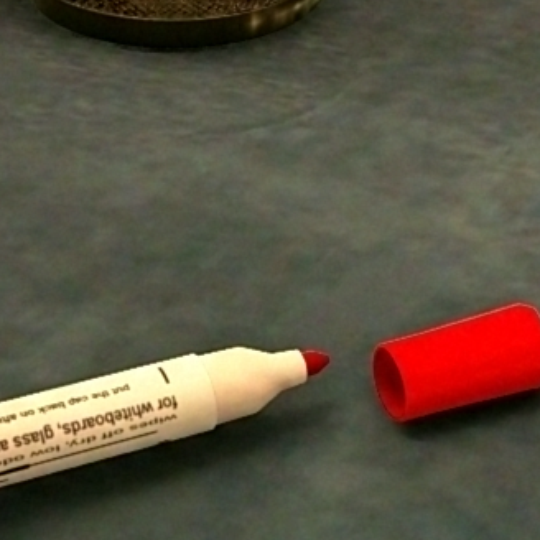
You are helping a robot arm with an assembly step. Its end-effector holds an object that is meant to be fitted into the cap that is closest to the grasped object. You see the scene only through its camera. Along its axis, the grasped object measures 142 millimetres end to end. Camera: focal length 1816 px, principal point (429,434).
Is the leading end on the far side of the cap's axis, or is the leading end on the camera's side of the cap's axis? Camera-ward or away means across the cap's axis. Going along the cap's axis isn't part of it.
Far side

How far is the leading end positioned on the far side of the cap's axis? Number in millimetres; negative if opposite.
6.2

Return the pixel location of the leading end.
(328,358)

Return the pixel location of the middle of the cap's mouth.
(389,383)

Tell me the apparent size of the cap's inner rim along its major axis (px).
70

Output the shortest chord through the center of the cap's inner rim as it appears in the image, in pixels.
26

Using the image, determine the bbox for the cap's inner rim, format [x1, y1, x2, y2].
[374, 349, 404, 417]

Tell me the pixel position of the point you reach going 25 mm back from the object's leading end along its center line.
(207,390)

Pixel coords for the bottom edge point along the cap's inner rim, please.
(398,417)

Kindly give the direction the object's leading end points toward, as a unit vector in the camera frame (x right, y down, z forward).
[0.88, -0.25, 0.41]

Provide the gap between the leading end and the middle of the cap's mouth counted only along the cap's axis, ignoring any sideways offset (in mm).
8.5

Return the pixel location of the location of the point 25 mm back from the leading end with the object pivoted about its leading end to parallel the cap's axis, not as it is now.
(206,390)

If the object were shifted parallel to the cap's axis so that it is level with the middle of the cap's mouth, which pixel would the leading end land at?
(367,348)

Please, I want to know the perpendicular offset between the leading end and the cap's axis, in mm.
9.8
